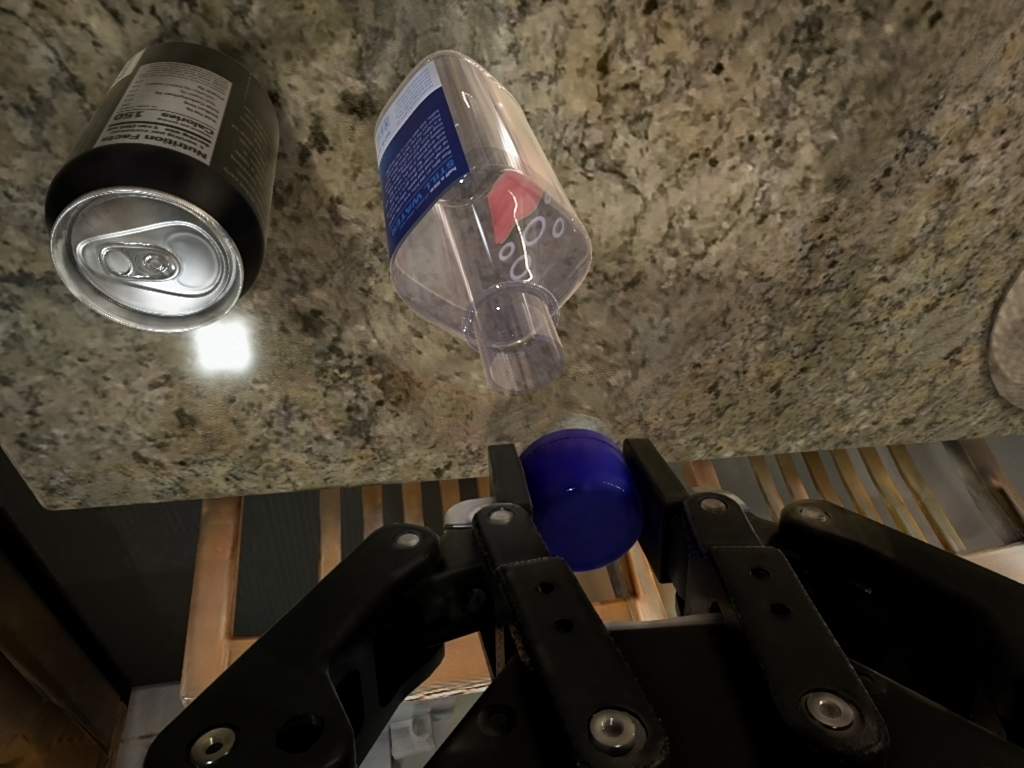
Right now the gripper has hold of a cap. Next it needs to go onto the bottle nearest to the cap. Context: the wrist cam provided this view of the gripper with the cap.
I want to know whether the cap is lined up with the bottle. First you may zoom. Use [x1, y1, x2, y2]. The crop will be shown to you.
[380, 270, 710, 600]
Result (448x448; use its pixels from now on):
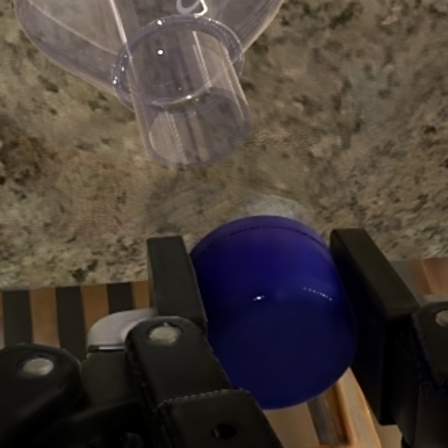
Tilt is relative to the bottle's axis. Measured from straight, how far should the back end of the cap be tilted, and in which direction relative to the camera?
16°, away from the camera
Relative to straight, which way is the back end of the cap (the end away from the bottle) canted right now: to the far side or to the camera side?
Camera side
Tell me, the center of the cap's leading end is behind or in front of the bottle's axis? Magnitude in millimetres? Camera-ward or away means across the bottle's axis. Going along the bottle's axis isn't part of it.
7.0 mm behind
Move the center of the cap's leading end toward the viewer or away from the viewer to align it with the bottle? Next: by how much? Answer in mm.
7.0 mm toward
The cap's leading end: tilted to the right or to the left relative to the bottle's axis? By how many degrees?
2 degrees right
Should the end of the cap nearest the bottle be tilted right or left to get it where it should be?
left
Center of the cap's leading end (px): (256, 278)
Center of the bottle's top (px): (197, 129)
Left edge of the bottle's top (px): (143, 147)
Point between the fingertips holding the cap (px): (252, 275)
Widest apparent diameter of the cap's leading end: 156 px
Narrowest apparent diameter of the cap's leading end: 121 px
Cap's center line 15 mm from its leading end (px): (270, 329)
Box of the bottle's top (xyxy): [141, 86, 251, 169]
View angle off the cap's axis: 40 degrees
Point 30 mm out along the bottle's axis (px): (229, 232)
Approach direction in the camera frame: [-0.20, -0.70, 0.68]
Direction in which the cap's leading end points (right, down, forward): [-0.10, -0.50, 0.86]
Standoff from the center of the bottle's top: 37.8 mm
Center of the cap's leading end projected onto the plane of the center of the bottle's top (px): (213, 147)
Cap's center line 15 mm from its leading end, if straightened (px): (277, 343)
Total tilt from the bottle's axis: 17 degrees
